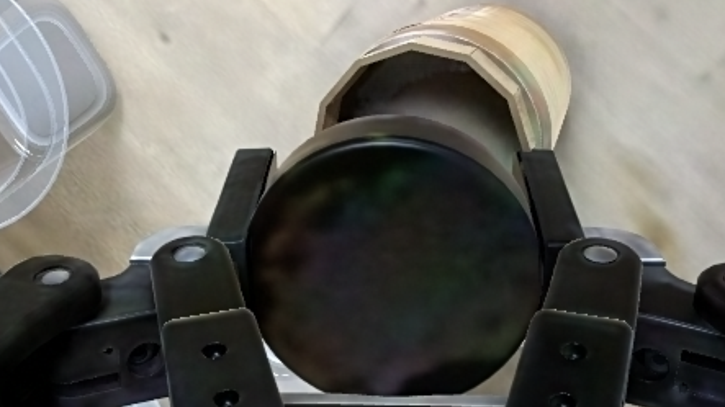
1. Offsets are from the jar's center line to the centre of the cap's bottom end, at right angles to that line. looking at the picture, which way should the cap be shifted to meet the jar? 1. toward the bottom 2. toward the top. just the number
2

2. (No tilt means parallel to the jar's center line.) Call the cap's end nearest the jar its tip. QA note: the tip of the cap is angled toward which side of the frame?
Left

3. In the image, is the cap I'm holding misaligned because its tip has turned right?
No

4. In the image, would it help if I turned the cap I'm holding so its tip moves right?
Yes

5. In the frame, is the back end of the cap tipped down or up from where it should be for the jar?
down

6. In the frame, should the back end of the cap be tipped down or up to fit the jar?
up
